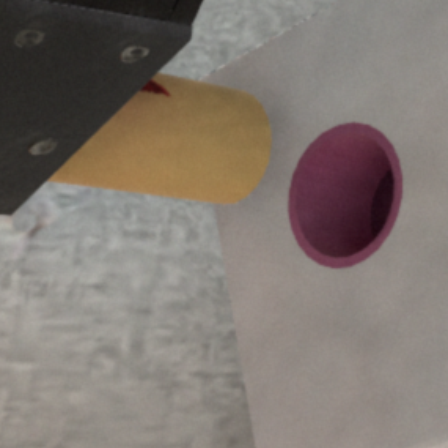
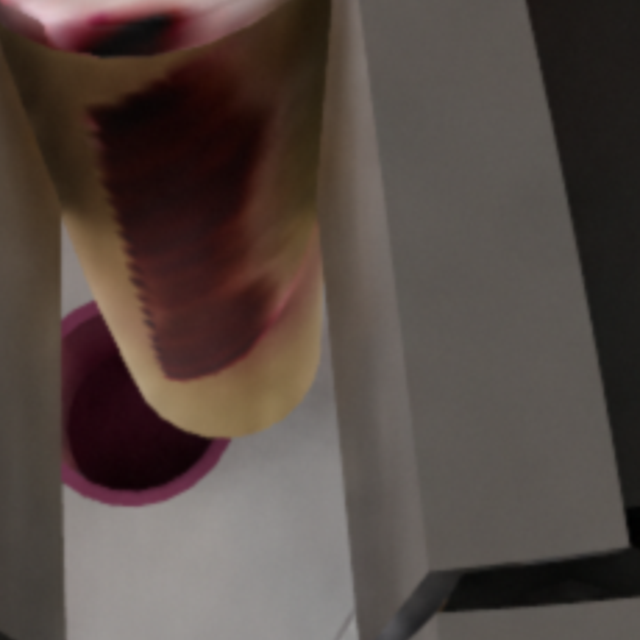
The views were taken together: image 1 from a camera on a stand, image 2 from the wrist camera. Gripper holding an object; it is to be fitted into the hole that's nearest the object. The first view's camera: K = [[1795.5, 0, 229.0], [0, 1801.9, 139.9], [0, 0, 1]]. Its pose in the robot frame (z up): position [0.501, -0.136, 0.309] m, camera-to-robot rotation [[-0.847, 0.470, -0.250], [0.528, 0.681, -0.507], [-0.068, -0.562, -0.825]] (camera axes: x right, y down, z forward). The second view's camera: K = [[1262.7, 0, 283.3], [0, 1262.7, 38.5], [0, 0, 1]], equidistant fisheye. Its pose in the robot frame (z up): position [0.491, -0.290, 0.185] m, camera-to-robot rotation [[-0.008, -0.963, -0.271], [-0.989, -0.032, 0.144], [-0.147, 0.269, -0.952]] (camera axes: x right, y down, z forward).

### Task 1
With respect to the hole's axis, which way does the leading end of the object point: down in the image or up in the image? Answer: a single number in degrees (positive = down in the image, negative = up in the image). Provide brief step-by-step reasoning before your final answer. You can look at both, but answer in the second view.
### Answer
Leading end at (224, 346)
50 mm back along its center line: (178, 79)
If it were straight, that would be at (185, 132)
The difference has a component of 54.3 px up in the image
At about 17.35 px/mm, that's 54.3 / 17.35 = 3.1 mm
Its rear end leans asin(3.1 / 50) = 4° that way, so its leading end points down in the image
So: 4
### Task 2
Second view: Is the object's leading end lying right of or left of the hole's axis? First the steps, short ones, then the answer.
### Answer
Leading end at (224, 346), hole at (131, 398)
Gap along the axis ≈ 16.0 mm
Pushed straight in, it lands at (230, 381)
Its miss has a component of 99.2 px right
Scale that way ≈ 9.85 px/mm
Offset = 99.2 / 9.85 = 10.1 mm
So: Right
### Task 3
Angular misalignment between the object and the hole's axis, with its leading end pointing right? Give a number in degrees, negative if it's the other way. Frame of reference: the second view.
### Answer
1
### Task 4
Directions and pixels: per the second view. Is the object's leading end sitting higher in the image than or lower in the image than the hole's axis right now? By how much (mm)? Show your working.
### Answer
Leading end at (224, 346), hole at (131, 398)
Gap along the axis ≈ 16.0 mm
Pushed straight in, it lands at (230, 381)
Its miss has a component of 18.4 px up in the image
Scale that way ≈ 9.58 px/mm
Offset = 18.4 / 9.58 = 1.9 mm
So: Higher, 1.9 mm
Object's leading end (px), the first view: (231, 146)
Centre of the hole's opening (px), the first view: (343, 194)
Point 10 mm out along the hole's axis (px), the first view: (300, 184)
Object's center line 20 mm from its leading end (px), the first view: (130, 130)
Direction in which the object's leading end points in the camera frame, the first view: [0.71, 0.12, 0.69]
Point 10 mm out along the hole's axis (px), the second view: (119, 378)
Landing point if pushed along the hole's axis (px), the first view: (301, 164)
